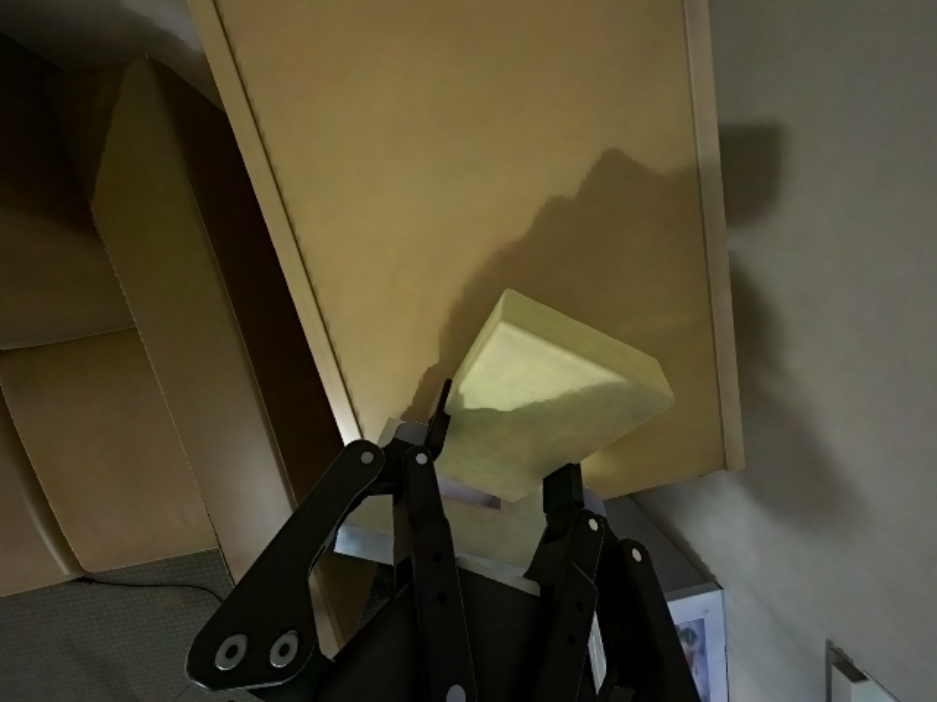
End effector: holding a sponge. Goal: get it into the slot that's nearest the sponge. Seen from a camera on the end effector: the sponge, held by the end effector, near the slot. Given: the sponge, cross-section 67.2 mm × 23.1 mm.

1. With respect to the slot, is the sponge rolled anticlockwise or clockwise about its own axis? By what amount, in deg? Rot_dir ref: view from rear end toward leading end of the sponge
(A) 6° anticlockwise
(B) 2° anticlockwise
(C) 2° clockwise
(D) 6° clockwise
C
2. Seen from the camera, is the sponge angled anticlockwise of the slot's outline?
No
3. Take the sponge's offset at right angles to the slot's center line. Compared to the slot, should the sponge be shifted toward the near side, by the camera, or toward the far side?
Toward the far side, 13.6 mm.
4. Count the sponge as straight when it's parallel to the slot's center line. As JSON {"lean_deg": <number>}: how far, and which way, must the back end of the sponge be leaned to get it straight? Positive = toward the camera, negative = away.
{"lean_deg": -15}
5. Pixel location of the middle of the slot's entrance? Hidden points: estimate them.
[452, 478]
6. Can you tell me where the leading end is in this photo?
[466, 466]
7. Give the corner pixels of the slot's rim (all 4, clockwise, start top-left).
[407, 450], [498, 475], [501, 510], [396, 482]
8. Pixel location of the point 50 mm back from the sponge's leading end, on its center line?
[503, 428]
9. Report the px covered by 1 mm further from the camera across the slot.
1.2
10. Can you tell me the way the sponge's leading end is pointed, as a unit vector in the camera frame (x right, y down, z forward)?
[-0.38, 0.65, 0.66]
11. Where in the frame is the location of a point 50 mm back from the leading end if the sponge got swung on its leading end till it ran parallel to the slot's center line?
[495, 404]
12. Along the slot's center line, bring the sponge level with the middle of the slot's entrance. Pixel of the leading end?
[451, 497]
